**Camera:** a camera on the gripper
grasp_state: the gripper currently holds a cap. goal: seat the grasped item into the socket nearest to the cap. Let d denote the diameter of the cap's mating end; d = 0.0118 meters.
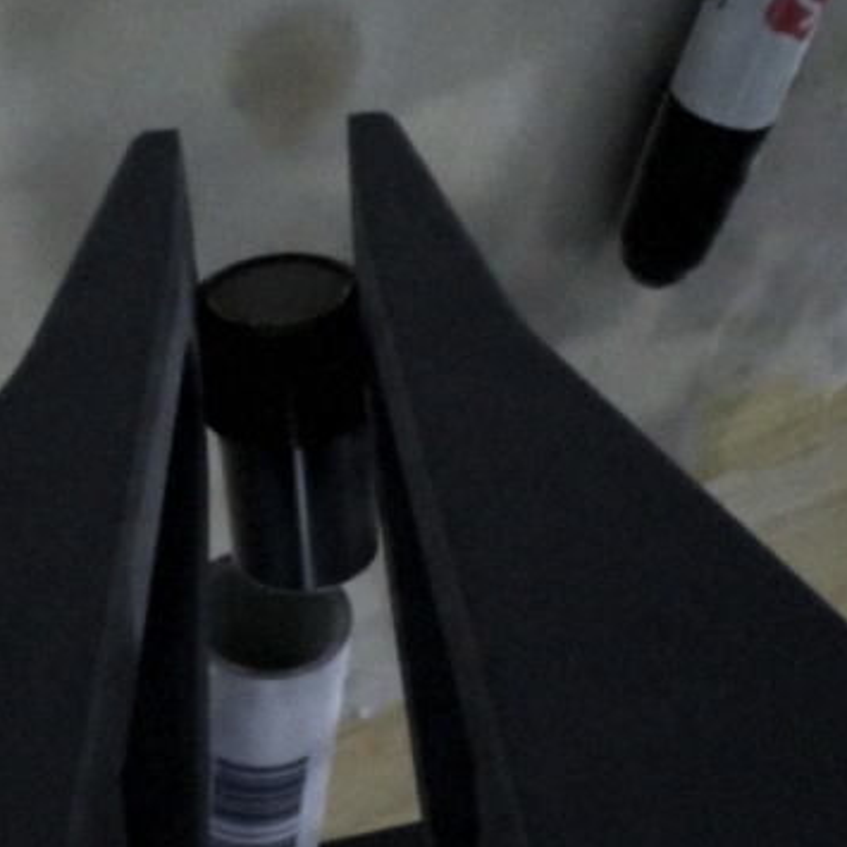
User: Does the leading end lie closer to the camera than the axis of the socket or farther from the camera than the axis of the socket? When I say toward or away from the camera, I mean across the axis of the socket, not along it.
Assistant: Farther
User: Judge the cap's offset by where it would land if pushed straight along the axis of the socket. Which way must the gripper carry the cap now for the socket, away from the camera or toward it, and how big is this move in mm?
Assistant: Toward the camera, 2.3 mm.
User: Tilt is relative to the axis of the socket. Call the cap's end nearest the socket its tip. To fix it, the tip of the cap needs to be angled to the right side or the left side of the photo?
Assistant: It needs to be angled to the left side.
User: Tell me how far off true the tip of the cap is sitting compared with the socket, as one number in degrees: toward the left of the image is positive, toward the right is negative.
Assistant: -11°
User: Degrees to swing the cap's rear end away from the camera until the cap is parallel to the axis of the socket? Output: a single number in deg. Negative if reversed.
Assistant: -11
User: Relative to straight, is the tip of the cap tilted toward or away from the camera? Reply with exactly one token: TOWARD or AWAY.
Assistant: TOWARD
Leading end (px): (306, 552)
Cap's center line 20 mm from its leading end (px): (283, 334)
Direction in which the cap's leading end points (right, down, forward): [0.12, 0.85, 0.52]
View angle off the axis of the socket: 41 deg
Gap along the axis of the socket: 5.0 mm
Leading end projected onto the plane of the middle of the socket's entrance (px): (300, 594)
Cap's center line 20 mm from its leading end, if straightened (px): (330, 365)
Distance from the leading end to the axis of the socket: 3.5 mm
